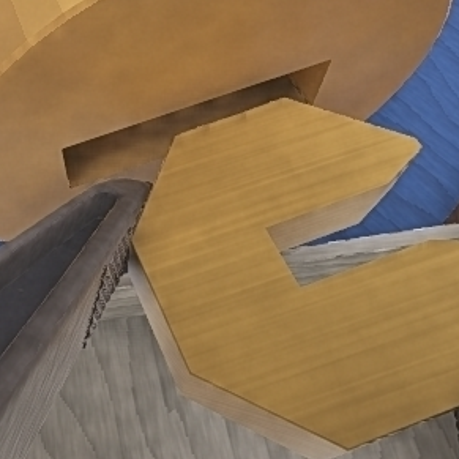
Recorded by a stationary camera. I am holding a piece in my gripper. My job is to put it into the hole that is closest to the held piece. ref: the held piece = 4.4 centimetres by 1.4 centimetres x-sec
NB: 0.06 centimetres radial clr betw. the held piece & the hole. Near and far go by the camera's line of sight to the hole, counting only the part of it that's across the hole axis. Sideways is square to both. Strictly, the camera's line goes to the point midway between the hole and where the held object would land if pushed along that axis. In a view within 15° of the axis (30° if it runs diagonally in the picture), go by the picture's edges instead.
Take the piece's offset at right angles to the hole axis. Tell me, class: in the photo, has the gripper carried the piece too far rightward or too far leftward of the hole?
It has carried it too far rightward.

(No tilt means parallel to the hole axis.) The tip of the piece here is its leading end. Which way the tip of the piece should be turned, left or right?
It should be turned to the right.

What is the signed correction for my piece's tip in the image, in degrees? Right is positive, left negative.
2°

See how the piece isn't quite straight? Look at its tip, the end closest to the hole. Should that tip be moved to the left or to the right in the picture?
Right

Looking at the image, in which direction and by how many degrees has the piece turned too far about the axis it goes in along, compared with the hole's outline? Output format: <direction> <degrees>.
clockwise 2
